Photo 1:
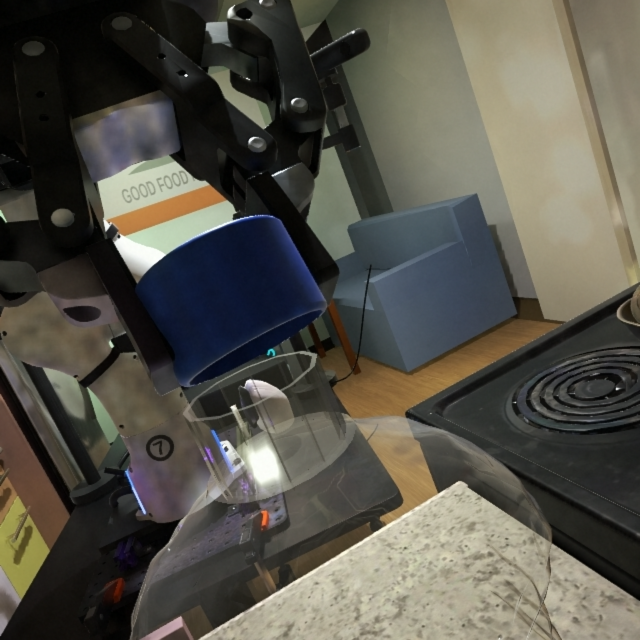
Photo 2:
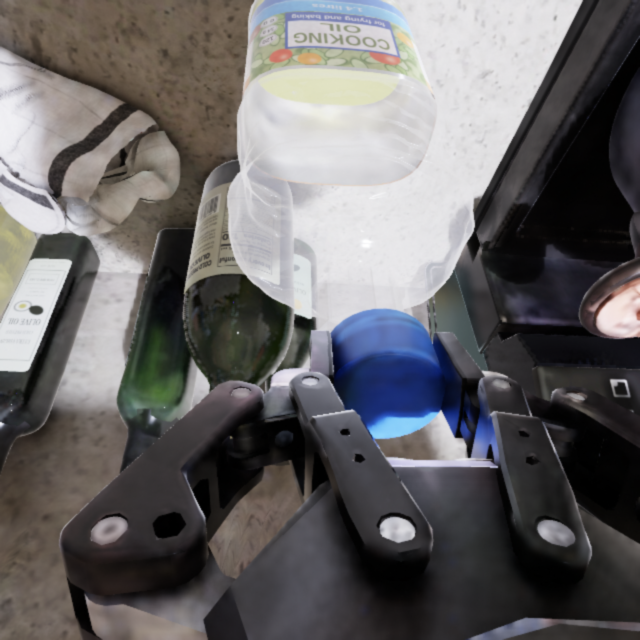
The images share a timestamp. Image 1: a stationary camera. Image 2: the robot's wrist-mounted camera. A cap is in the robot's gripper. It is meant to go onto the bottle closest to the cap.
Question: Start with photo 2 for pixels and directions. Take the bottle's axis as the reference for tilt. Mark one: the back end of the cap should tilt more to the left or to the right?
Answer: left
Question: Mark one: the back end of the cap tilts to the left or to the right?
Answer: right
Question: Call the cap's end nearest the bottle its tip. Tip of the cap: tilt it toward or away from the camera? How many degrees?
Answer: Toward, 19°
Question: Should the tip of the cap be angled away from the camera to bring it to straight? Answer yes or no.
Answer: no
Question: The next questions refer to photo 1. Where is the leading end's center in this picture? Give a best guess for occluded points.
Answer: (257, 347)
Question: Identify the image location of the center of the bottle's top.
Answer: (250, 383)
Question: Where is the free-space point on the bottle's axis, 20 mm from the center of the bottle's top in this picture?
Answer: (218, 311)
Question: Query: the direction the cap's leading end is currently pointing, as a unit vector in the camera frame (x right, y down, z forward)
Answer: [0.49, 0.86, -0.10]
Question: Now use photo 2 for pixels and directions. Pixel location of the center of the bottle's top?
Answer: (361, 337)
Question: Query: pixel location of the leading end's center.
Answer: (376, 351)
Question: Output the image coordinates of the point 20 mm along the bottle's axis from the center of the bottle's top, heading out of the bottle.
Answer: (365, 381)
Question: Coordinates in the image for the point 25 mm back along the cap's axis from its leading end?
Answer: (385, 397)
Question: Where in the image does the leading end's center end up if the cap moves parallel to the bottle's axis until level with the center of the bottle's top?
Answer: (374, 335)
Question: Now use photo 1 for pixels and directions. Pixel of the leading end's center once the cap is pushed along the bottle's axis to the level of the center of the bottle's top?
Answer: (268, 373)
